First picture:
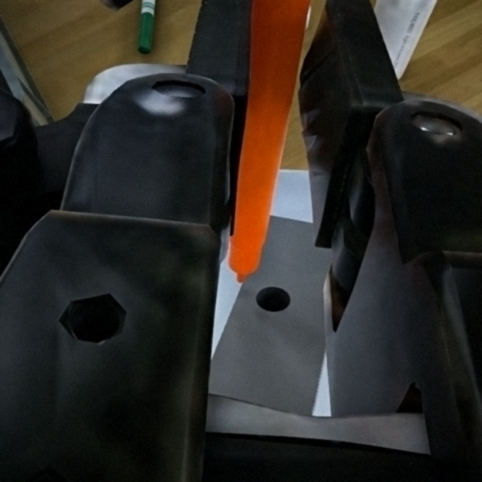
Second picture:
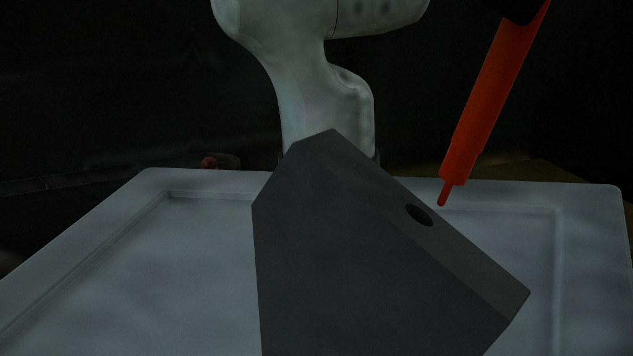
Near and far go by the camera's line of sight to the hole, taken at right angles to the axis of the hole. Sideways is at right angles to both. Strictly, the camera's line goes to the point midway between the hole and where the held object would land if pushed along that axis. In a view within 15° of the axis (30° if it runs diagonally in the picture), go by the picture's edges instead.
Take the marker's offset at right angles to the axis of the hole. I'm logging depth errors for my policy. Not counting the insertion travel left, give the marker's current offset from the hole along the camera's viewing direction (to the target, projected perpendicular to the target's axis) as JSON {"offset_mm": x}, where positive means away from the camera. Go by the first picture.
{"offset_mm": 4.1}

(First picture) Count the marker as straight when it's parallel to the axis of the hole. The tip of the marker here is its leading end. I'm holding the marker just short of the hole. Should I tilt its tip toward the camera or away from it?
Toward the camera.

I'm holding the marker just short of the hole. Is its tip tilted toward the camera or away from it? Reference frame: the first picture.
Away from the camera.

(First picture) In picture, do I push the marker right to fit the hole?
Yes

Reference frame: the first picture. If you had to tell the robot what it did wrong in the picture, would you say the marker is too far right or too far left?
I'd say it's too far left.

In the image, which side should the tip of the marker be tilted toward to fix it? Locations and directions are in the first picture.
Right

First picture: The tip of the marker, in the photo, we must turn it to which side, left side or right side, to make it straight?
right
